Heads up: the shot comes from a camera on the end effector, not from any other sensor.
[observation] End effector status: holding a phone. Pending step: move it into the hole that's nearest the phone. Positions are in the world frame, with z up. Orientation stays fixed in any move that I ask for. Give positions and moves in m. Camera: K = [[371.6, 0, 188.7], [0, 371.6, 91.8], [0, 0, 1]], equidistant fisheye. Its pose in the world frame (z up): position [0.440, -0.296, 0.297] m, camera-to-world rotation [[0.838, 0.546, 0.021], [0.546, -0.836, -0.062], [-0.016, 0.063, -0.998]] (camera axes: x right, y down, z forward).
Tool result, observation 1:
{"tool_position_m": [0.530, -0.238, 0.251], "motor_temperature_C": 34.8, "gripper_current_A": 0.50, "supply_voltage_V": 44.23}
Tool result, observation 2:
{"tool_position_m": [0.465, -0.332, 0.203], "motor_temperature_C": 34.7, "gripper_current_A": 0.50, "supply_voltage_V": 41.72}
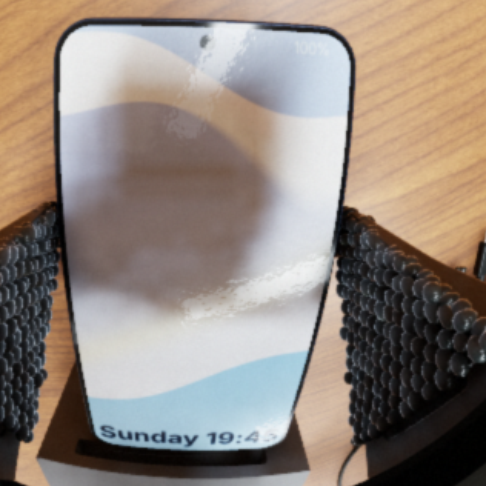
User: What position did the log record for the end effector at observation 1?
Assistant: [0.530, -0.238, 0.251]
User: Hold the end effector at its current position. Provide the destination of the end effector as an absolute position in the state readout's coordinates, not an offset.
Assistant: [0.465, -0.332, 0.203]
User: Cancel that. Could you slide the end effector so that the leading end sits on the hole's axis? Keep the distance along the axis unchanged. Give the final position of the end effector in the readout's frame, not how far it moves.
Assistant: [0.459, -0.336, 0.208]
